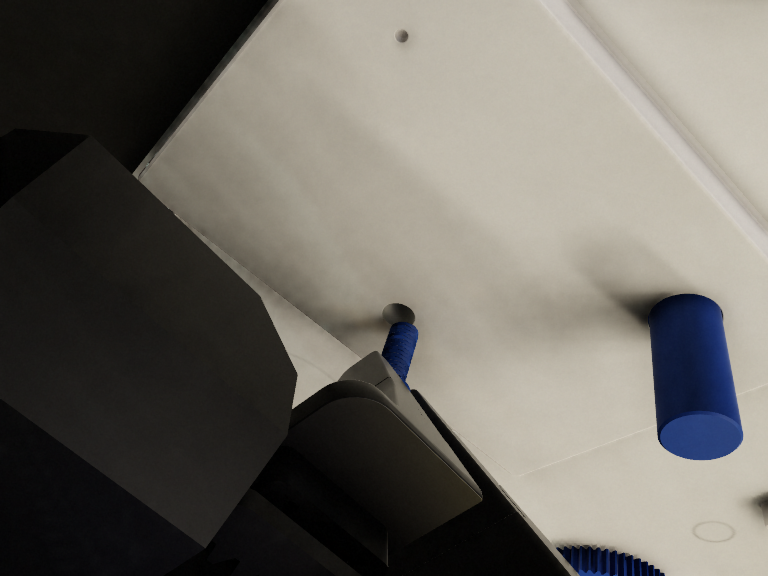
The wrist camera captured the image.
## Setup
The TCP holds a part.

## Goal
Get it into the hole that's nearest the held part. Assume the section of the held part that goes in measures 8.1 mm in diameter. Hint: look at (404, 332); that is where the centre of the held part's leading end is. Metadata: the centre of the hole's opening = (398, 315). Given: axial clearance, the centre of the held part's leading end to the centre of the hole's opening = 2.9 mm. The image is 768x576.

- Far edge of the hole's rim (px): (395, 326)
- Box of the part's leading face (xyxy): [390, 321, 418, 342]
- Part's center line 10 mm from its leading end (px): (396, 358)
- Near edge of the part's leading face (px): (407, 322)
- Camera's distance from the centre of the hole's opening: 19.3 cm
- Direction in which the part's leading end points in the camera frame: [0.24, -0.64, 0.73]
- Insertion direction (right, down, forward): [0.22, -0.66, 0.72]
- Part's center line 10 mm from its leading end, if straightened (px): (396, 358)
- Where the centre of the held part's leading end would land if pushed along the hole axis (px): (406, 324)
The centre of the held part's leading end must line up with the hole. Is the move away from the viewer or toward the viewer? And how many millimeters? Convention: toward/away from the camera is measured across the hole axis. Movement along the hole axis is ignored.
Toward, 2.5 mm
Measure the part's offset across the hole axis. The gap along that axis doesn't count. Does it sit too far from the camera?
Yes.
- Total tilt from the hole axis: 1°
